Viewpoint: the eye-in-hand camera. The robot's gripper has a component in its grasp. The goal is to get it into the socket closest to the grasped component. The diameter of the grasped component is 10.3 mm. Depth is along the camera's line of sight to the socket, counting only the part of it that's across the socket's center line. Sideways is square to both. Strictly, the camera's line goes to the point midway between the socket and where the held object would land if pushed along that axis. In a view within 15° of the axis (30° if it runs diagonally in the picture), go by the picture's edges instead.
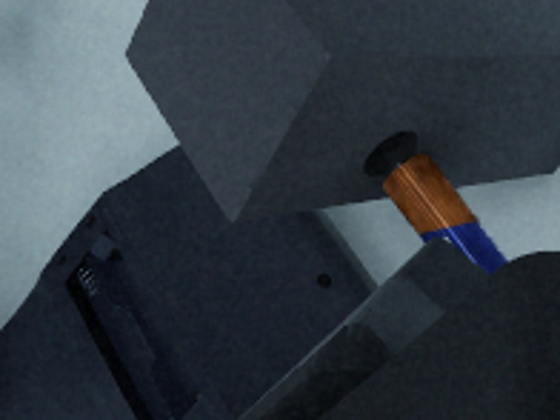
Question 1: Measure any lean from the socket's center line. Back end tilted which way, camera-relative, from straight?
Away from the camera.

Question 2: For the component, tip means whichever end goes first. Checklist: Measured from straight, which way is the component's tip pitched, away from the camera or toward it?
The tip is pitched 10° toward the camera.

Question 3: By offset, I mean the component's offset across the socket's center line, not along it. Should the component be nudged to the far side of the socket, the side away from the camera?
No

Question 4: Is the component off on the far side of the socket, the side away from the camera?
Yes
